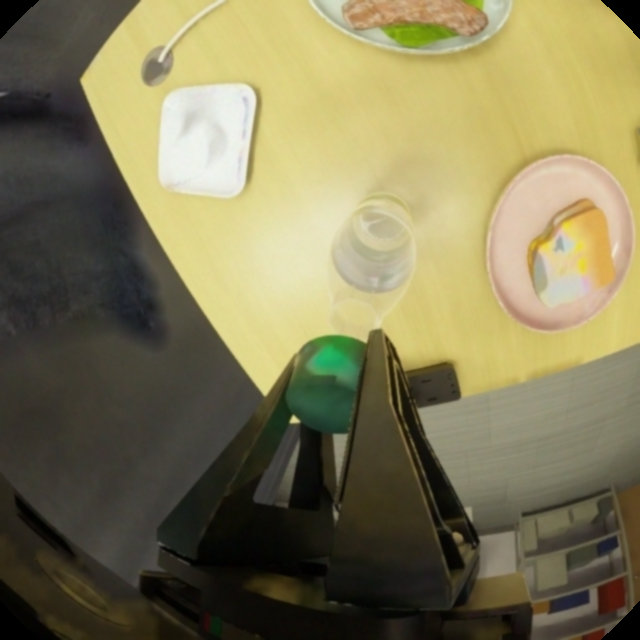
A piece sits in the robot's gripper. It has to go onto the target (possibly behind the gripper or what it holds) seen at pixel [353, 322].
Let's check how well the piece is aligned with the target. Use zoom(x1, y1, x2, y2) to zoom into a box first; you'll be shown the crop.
zoom(220, 240, 420, 440)
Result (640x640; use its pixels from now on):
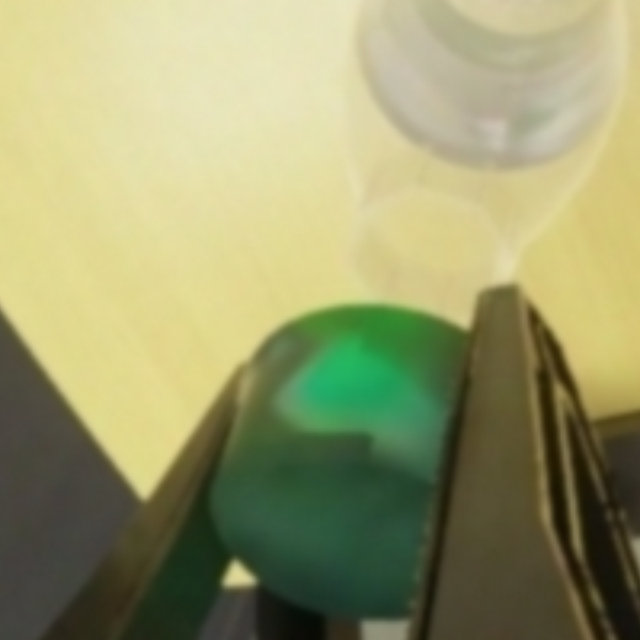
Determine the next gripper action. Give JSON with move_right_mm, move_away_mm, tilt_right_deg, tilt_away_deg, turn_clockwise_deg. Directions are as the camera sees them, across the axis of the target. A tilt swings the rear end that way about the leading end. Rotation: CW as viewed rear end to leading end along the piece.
{"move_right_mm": -0.4, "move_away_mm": 2.4, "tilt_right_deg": -5, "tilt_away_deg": -3, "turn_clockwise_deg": 0}
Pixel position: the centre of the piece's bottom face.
(382, 414)
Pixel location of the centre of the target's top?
(426, 263)
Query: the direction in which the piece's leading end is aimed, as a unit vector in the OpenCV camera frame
[0.18, -0.60, 0.78]
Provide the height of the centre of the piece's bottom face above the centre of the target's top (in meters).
0.0346 m
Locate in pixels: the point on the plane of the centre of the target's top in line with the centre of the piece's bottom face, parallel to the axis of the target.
(432, 250)
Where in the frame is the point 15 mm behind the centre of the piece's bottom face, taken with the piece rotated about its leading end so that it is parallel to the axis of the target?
(350, 512)
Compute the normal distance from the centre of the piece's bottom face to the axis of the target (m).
0.0024 m
